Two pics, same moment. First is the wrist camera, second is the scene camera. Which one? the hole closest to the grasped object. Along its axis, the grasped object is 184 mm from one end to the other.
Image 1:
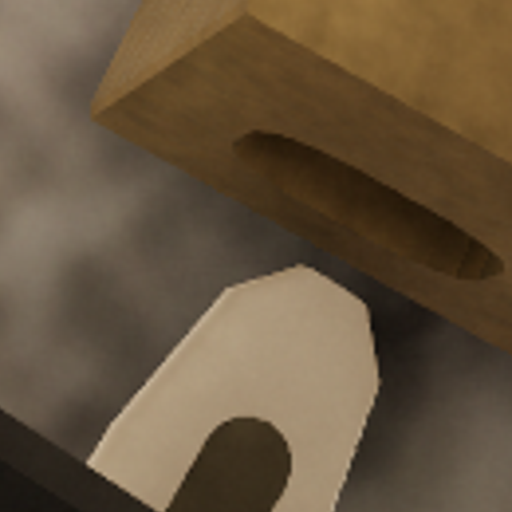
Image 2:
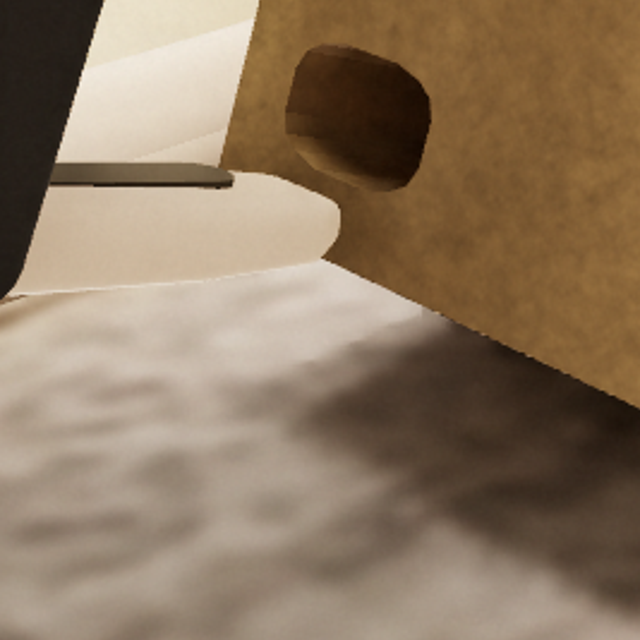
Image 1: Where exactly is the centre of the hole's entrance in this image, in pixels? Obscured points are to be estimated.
(366, 207)
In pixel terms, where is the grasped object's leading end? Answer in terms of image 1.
(332, 286)
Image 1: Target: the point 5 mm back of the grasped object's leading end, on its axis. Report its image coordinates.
(283, 369)
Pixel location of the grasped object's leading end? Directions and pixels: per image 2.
(322, 217)
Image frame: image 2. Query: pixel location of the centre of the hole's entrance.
(355, 117)
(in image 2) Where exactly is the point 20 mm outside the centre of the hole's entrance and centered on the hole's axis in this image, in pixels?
(115, 78)
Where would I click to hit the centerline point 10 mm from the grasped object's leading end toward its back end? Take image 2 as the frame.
(195, 221)
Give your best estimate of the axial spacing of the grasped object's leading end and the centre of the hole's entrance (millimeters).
2.5
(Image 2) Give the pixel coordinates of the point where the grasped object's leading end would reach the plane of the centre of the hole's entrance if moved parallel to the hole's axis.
(349, 220)
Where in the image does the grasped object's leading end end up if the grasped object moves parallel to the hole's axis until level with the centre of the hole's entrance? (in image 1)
(350, 244)
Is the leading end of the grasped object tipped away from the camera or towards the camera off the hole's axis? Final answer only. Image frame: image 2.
towards
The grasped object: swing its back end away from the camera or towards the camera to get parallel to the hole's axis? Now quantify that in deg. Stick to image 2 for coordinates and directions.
6° towards
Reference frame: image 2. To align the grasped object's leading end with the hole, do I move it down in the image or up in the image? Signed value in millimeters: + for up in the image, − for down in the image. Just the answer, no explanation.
7.3
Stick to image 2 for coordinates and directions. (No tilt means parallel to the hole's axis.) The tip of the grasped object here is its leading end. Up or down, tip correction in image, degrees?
Down 7°
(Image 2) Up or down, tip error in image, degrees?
Up 7°
